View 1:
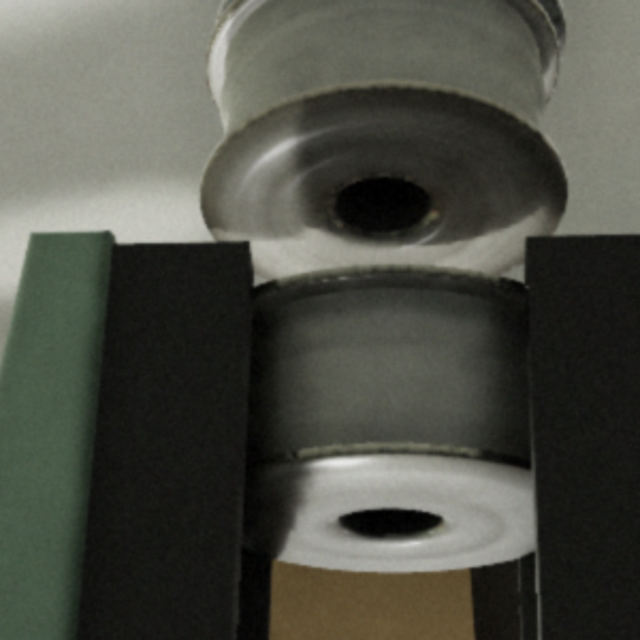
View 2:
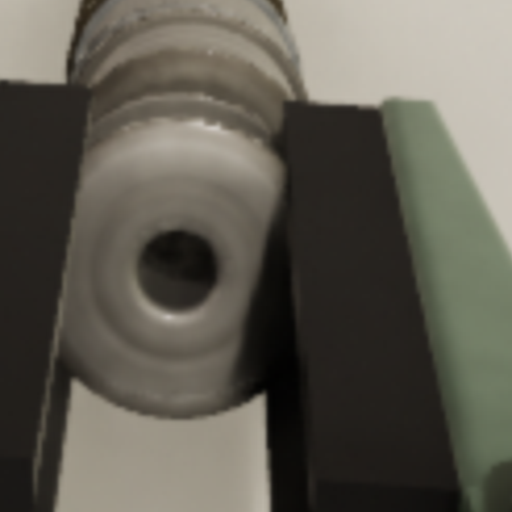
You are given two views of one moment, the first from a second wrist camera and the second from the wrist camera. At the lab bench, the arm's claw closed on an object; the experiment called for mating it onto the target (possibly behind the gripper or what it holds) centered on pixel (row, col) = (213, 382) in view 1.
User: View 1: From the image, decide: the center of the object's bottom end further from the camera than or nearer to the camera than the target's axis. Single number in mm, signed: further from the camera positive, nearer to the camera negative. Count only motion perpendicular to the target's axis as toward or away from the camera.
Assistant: -0.6

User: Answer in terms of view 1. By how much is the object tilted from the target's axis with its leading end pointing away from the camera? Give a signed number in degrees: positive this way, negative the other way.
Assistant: -10

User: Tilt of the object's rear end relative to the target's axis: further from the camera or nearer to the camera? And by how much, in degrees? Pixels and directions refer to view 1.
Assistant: 10° further
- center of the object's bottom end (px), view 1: [390, 331]
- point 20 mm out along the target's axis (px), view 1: [385, 509]
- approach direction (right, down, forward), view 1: [0.04, -0.86, 0.50]
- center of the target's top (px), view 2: [186, 177]
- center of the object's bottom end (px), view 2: [178, 229]
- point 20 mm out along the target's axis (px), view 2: [180, 289]
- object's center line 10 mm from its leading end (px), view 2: [177, 264]
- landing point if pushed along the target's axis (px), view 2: [181, 183]
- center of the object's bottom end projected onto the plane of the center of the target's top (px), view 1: [389, 207]

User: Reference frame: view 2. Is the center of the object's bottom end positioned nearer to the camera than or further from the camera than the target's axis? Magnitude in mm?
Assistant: 0.6 mm further
